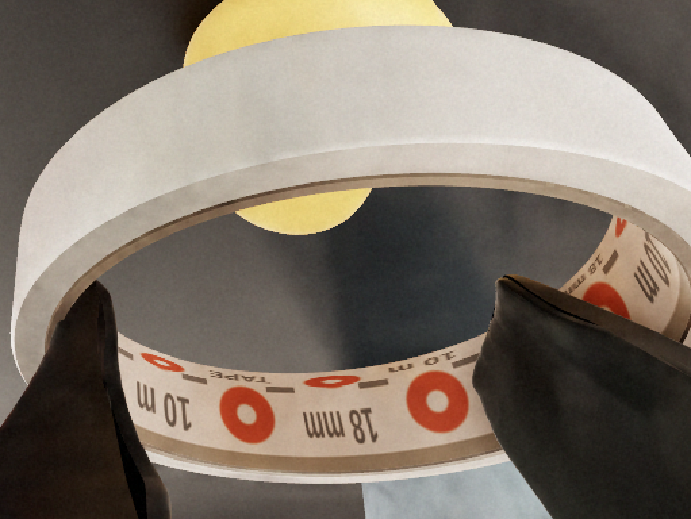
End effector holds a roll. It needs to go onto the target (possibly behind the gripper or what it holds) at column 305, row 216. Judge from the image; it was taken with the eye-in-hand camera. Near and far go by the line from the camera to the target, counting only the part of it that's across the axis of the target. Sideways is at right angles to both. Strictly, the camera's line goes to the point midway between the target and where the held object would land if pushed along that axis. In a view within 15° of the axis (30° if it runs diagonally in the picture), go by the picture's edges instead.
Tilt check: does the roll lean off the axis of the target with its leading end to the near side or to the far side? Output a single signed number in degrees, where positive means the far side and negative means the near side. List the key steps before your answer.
If it were straight, the roll would be seen about 58° from end-on
It's seen about 57° from end-on
Its rear end leans 58 - 57 = 1° to the near side, so its leading end points to the far side
So: +1
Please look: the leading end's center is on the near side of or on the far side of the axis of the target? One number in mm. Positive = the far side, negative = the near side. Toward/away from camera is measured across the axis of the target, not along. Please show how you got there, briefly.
Leading end at (314, 252), target at (305, 216)
Gap along the axis ≈ 9.3 mm
Pushed straight on, it lands at (302, 203)
Its miss has a component of 13.4 px to the near side
Scale that way ≈ 3.68 px/mm
Offset = 13.4 / 3.68 = 3.6 mm
So: -3.6
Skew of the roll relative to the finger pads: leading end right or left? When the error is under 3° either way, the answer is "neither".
right
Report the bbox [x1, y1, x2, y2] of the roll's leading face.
[21, 17, 674, 387]
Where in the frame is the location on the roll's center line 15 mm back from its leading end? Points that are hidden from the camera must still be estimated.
(337, 345)
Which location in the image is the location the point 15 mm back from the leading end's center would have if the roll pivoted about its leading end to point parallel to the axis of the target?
(338, 345)
